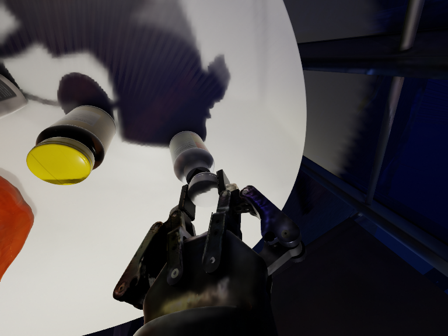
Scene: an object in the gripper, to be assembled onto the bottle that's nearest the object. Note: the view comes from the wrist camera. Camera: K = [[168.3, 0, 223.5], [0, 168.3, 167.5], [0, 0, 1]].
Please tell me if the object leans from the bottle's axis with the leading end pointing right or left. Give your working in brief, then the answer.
Leading end at (206, 184)
10 mm back along its center line: (206, 190)
If it were straight, that would be at (208, 190)
The difference has a component of 2.3 px left
At about 0.91 px/mm, that's 2.3 / 0.91 = 2.5 mm
Its back end leans asin(2.5 / 10) = 14° that way, so its leading end points right
Final answer: Right
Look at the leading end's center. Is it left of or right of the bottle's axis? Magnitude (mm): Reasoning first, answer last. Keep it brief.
Leading end at (206, 184), bottle at (199, 177)
Gap along the axis ≈ 19.5 mm
Pushed straight on, it lands at (202, 175)
Its miss has a component of 3.8 px right
Scale that way ≈ 0.81 px/mm
Offset = 3.8 / 0.81 = 4.7 mm
Final answer: Right, 4.7 mm
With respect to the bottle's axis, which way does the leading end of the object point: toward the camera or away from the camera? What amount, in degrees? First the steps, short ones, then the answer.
Leading end at (206, 184)
10 mm back along its center line: (206, 190)
If it were straight, that would be at (208, 190)
The difference has a component of 0.5 px toward the camera
At about 0.66 px/mm, that's 0.5 / 0.66 = 0.8 mm
Its back end leans asin(0.8 / 10) = 5° that way, so its leading end points away from the camera
Final answer: Away, 5°
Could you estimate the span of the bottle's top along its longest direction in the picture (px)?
26 px
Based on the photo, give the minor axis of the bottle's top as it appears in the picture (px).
20 px
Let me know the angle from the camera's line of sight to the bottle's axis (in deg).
38°
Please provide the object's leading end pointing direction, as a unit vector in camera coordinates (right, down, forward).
[-0.08, -0.54, 0.83]
